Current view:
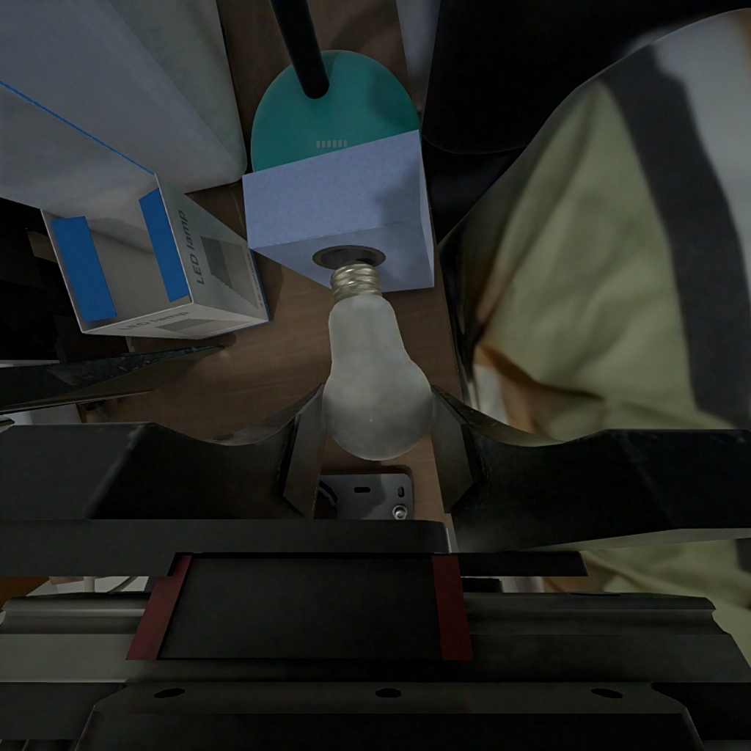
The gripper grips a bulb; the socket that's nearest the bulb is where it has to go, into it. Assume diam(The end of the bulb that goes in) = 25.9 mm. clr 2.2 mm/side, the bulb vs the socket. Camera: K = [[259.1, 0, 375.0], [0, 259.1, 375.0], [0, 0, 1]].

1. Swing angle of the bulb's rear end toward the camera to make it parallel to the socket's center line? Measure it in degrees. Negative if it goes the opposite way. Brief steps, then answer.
If it were straight, the bulb would be seen about 72° from end-on
It's seen about 65° from end-on
Its rear end leans 72 - 65 = 7° toward the camera, so its leading end points away from the camera
=> -7
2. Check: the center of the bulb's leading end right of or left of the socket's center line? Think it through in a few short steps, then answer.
Leading end at [351, 264], socket at [349, 259]
Gap along the axis ≈ 1.8 mm
Pushed straight in, it lands at [351, 260]
Its miss has a component of 1.7 px right
Scale that way ≈ 1.9 px/mm
Offset = 1.7 / 1.9 = 0.9 mm
=> Right
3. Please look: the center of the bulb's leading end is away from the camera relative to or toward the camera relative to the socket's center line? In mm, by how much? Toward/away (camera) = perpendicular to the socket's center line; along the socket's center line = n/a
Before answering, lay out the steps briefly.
Leading end at [351, 264], socket at [349, 259]
Gap along the axis ≈ 1.8 mm
Pushed straight in, it lands at [351, 260]
Its miss has a component of 1.1 px away from the camera
Scale that way ≈ 0.65 px/mm
Offset = 1.1 / 0.65 = 1.7 mm
=> Away, 1.7 mm
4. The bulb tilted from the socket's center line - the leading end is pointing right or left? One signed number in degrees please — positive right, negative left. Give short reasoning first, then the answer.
Leading end at [351, 264]
50 mm back along its center line: [368, 356]
If it were straight, that would be at [356, 358]
The difference has a component of 12.4 px right
At about 1.86 px/mm, that's 12.4 / 1.86 = 6.7 mm
Its rear end leans asin(6.7 / 50) = 8° that way, so its leading end points left
=> -8
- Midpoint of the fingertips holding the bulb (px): [377, 383]
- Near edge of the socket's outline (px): [348, 248]
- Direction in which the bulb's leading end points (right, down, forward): [-0.18, -0.98, 0.02]
